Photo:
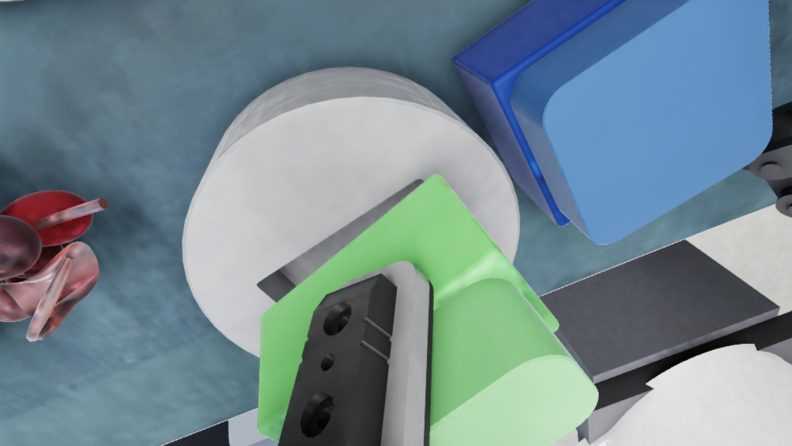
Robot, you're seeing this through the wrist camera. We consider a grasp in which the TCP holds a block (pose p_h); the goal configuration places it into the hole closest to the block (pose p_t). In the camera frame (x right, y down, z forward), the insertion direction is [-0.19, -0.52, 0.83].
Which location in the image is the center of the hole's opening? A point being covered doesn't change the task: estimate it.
[364, 264]
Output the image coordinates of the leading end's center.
[379, 276]
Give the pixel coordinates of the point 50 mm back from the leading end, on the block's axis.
[436, 434]
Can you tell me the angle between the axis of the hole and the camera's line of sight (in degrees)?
38.4°
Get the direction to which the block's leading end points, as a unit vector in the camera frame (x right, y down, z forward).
[-0.25, -0.50, 0.83]
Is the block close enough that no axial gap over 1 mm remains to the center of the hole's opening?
no
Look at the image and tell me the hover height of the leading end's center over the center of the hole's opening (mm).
19 mm
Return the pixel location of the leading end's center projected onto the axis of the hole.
[371, 301]
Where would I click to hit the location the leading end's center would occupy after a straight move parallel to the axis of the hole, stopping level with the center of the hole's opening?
[371, 241]
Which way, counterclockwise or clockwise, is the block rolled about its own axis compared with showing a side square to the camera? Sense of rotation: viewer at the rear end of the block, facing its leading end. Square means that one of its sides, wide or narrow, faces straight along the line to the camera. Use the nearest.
counterclockwise
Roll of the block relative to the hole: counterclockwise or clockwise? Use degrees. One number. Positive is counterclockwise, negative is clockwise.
5.4
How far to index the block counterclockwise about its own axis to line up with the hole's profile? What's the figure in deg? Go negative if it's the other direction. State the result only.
-5.4
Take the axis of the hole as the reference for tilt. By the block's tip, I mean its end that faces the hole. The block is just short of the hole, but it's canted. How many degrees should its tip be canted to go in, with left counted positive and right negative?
-3.7°
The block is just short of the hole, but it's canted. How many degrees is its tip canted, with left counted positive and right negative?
+3.7°
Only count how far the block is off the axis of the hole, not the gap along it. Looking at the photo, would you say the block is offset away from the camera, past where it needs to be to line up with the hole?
No
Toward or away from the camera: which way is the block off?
Toward the camera
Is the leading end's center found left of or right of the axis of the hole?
right
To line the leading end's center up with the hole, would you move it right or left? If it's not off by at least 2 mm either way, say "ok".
left
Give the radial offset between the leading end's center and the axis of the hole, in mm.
10 mm
